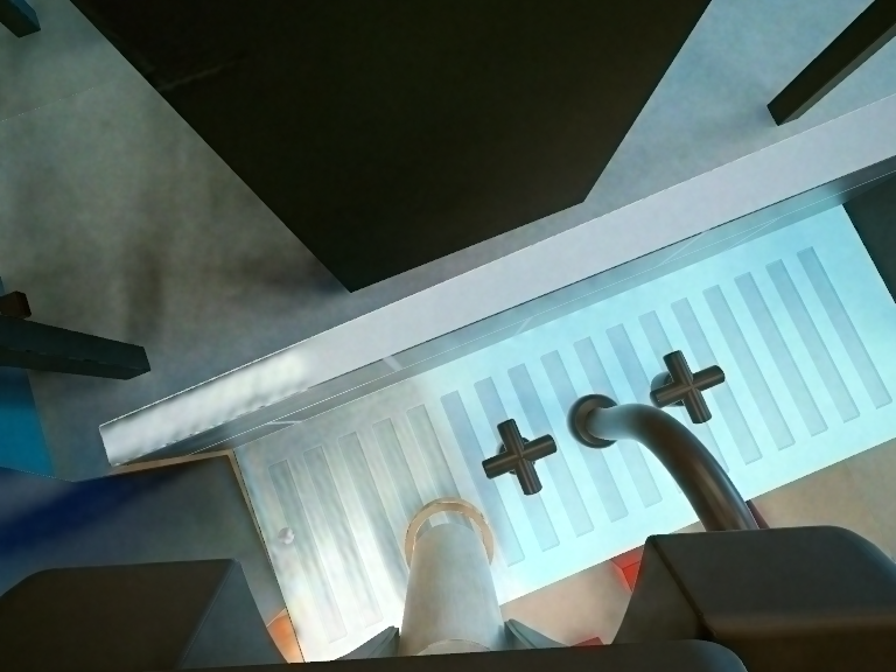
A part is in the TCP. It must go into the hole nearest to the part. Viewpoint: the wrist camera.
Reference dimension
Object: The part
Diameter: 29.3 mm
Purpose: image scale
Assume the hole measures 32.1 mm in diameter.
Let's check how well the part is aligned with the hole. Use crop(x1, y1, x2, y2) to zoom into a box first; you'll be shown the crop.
crop(360, 440, 580, 660)
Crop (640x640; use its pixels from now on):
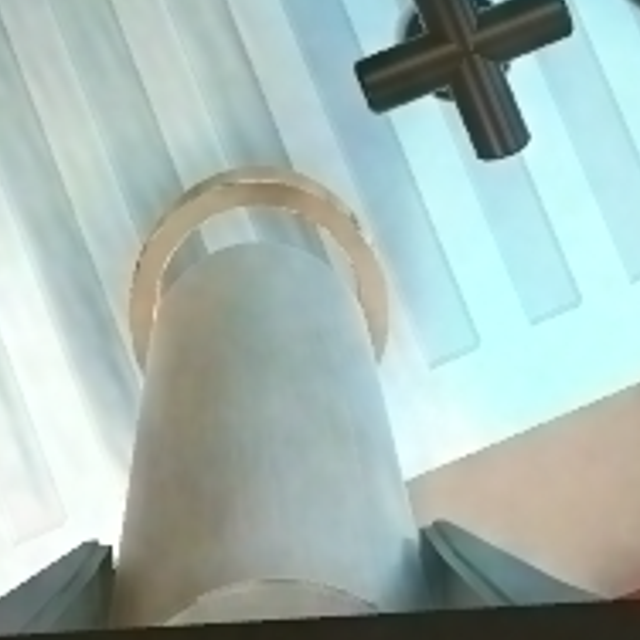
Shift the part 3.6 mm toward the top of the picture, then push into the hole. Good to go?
No. That move goes the wrong way. Tilt the part's rear end 5.9 deg toward the top of the picture, pivoting on its leading end. Shift the part 3.6 mm toward the bottom of the picture. Then guide it straight in.
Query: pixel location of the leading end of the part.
[259, 351]
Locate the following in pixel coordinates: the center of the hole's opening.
[259, 314]
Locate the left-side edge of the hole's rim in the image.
[153, 314]
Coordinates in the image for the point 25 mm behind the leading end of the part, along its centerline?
[263, 430]
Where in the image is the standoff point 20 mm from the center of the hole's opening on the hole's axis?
[259, 347]
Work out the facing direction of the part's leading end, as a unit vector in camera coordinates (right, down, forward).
[-0.01, 0.05, 1.00]
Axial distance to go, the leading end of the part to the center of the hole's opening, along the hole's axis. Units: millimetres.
Hard to tell from nearly end-on: probably 14 to 41 mm. A look from the side would help.
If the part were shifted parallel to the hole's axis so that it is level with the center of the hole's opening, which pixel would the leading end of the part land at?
[258, 290]
